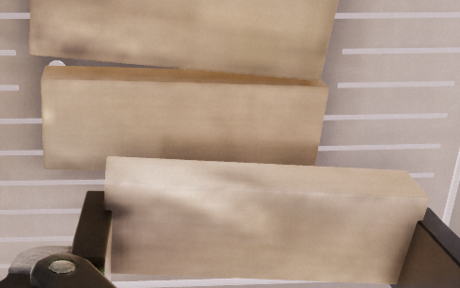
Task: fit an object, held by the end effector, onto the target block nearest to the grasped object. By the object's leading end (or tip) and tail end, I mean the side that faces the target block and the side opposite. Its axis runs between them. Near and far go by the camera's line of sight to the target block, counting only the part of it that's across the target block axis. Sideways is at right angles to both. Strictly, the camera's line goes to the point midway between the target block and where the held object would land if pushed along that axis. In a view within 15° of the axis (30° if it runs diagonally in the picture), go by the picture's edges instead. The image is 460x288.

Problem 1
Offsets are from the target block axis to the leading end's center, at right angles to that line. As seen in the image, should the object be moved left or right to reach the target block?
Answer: Left

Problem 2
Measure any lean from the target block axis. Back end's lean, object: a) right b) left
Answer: b

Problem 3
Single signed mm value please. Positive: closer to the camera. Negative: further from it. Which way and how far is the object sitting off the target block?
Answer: -21

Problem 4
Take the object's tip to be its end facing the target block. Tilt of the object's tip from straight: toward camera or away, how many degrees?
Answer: Toward, 3°
